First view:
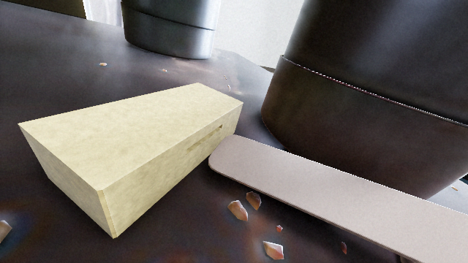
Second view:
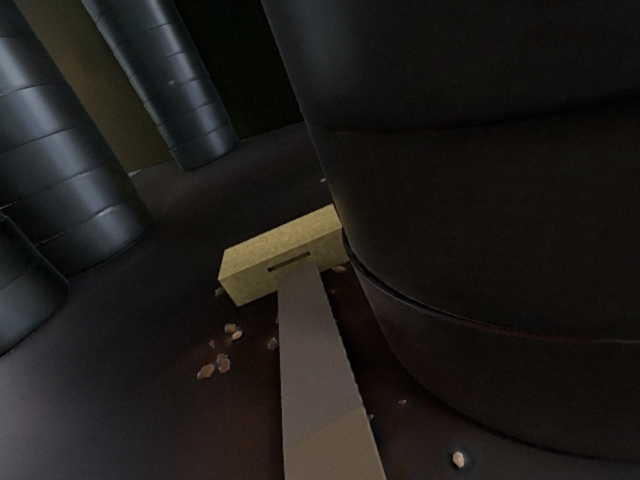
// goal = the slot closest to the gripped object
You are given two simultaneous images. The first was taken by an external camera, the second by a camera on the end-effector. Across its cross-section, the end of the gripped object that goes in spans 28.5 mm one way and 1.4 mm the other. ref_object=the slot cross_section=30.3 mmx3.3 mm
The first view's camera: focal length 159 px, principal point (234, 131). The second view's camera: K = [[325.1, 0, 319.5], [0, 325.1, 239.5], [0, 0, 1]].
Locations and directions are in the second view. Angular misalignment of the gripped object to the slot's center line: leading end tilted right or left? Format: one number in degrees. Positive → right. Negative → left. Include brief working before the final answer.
Leading end at (295, 270)
50 mm back along its center line: (303, 314)
If it were straight, that would be at (302, 324)
The difference has a component of 1.8 px right
At about 1.98 px/mm, that's 1.8 / 1.98 = 0.9 mm
Its tail end leans asin(0.9 / 50) = 1° that way, so its leading end points left
Answer: -1

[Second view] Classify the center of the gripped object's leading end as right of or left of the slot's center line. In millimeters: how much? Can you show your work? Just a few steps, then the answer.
Leading end at (295, 270), slot at (288, 261)
Gap along the axis ≈ 5.6 mm
Pushed straight in, it lands at (295, 265)
Its miss has a component of 6.0 px right
Scale that way ≈ 1.53 px/mm
Offset = 6.0 / 1.53 = 3.9 mm
Answer: 3.9 mm right

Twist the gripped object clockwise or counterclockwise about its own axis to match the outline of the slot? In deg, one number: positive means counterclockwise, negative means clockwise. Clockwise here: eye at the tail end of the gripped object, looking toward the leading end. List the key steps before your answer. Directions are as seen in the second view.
Across its leading end, its midline runs from (281, 279) to (310, 261)
Matched to the slot, that would run from (280, 277) to (311, 263)
So it's rolled about 8° counterclockwise
Answer: -8

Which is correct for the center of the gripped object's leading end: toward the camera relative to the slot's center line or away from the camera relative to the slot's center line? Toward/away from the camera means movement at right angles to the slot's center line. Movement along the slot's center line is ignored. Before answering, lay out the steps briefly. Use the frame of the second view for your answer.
The second view: leading end at (295, 270), slot at (288, 261)
The first view: leading end at (217, 146), slot at (206, 137)
Let g be the gap along the axis, d the offset away from the second view's camera, and s the offset to the right in the second view
s ≈ 3.9 mm
In the second view it looks 5.8 mm out along the axis: 0.53 g + 0.85 d - 0.01 s = 5.8
In the first view it looks 7.1 mm out along the axis: 0.92 g + 0.14 d + 0.37 s = 7.1
Solving: g = 5.6 mm, d = 3.4 mm
Answer: Away

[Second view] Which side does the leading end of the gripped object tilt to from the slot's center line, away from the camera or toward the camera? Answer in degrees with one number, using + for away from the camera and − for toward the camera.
7

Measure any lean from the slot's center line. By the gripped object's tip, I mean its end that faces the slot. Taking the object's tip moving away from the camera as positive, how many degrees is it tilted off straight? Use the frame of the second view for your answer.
7°
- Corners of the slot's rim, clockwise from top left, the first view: (186, 149), (222, 124), (221, 128), (186, 154)
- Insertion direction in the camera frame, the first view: [-0.86, -0.43, 0.27]
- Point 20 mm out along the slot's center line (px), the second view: (290, 279)
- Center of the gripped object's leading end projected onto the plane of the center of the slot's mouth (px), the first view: (208, 141)

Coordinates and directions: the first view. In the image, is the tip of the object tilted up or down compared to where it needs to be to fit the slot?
down
